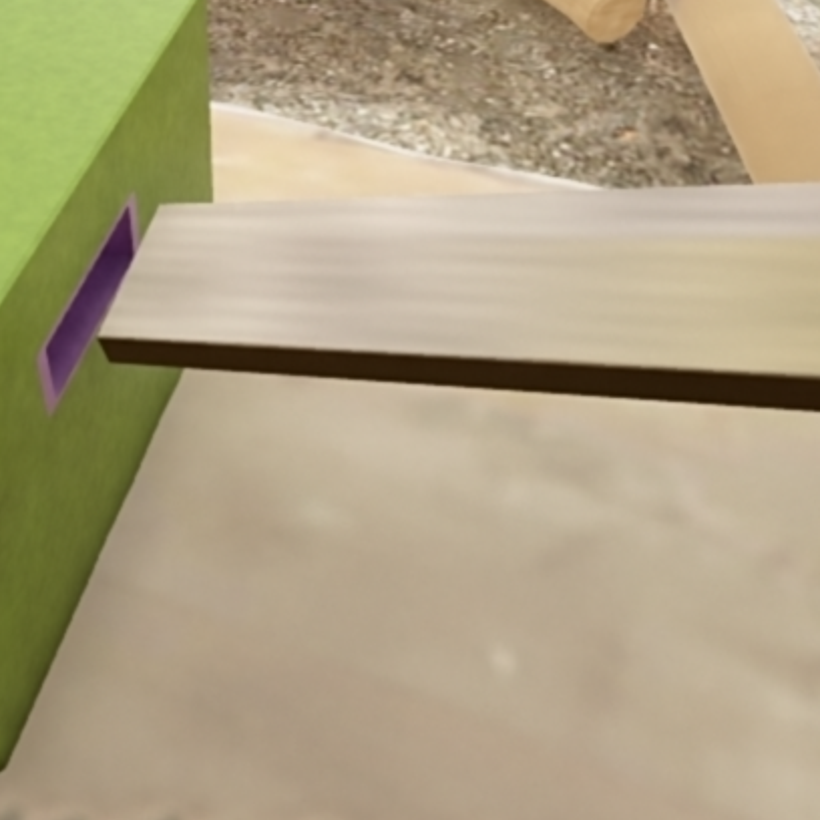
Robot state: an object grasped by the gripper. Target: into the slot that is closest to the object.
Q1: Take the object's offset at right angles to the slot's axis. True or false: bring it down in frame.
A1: True

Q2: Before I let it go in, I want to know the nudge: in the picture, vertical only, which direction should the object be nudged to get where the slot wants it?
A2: Down

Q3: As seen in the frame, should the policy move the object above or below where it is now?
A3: Below

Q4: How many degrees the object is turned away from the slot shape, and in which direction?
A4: 5° counterclockwise

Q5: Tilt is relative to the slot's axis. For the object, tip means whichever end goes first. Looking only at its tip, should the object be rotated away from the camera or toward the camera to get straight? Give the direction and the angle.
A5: Toward the camera, 11°

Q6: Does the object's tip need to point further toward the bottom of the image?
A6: No

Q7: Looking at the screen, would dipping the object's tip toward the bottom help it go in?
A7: No

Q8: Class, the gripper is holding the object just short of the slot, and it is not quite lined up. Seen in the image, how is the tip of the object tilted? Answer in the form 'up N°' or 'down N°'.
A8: down 9°

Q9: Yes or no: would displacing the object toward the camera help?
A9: No

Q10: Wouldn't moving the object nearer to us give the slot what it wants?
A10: No

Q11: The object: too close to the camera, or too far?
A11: Too close
